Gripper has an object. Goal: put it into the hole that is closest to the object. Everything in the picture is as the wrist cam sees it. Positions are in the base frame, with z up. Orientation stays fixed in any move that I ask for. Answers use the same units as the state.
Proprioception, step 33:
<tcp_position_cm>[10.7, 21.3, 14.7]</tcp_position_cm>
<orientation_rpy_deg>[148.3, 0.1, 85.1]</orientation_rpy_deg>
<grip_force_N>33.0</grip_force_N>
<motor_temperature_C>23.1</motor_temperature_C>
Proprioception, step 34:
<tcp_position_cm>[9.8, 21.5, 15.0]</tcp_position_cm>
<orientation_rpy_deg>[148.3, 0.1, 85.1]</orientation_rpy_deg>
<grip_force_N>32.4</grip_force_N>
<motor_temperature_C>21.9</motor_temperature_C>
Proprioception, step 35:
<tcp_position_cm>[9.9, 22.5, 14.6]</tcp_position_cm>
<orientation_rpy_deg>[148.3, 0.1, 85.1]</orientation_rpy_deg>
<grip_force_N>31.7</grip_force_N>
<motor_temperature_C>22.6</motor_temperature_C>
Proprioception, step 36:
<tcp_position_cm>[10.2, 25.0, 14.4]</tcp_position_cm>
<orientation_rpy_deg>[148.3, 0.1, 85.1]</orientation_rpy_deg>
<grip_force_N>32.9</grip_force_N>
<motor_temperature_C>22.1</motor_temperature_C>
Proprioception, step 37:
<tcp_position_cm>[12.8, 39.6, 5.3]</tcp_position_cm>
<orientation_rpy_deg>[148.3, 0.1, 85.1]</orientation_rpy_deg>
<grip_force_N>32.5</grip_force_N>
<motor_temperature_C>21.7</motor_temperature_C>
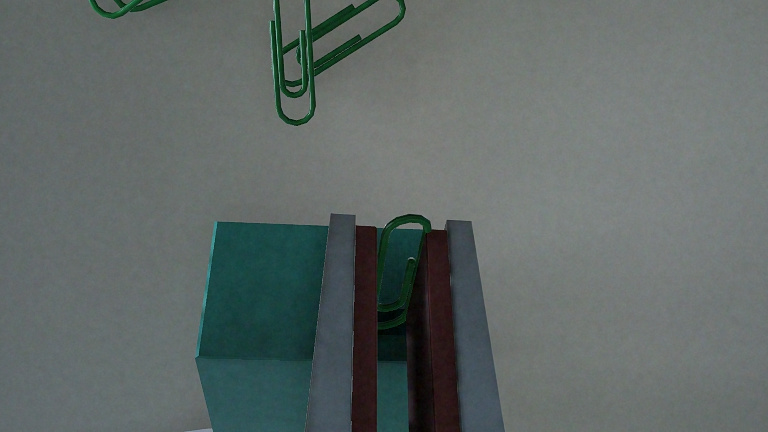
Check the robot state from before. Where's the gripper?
[12.8, 39.6, 5.3]
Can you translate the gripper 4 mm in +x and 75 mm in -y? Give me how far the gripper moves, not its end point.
[0.4, -7.5, 0.0]
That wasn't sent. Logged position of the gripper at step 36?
[10.2, 25.0, 14.4]
